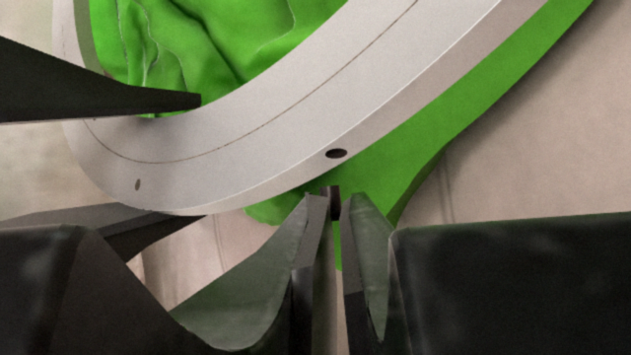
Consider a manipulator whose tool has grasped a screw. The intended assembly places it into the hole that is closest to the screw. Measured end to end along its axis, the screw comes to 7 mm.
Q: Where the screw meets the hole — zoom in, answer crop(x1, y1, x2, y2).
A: crop(280, 140, 390, 250)
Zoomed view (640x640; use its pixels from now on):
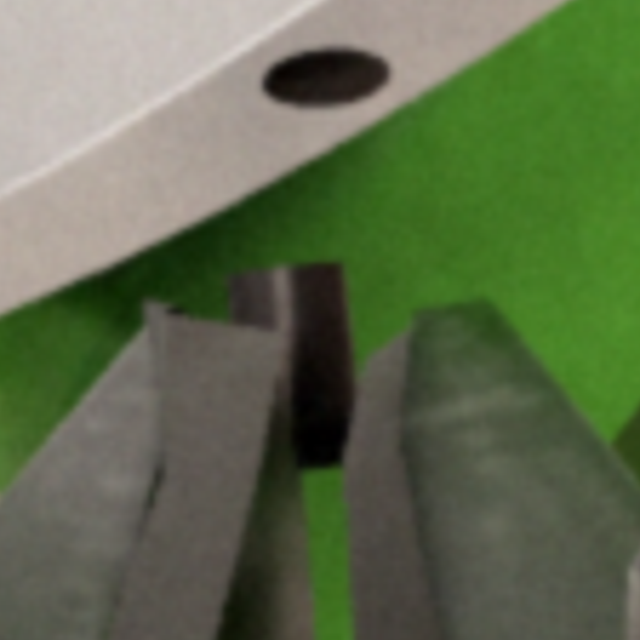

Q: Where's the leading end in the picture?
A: (284, 269)

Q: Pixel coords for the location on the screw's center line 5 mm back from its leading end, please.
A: (301, 410)

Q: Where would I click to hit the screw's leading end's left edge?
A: (225, 276)

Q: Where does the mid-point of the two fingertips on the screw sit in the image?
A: (300, 289)

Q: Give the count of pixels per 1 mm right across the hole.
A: 29.0

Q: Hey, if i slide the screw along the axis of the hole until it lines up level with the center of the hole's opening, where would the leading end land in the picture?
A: (273, 150)

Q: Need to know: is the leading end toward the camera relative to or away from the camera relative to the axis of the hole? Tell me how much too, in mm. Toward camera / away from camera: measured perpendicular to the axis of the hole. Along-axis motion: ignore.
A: away, 5.3 mm

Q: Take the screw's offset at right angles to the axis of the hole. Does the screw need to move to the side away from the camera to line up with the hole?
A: No

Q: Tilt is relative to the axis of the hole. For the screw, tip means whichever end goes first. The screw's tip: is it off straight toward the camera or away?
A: Toward, by 21°.

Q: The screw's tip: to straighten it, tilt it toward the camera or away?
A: Away, by 21°.

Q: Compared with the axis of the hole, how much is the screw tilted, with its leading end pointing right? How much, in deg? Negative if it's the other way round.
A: -1

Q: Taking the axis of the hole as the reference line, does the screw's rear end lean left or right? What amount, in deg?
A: right, 1°
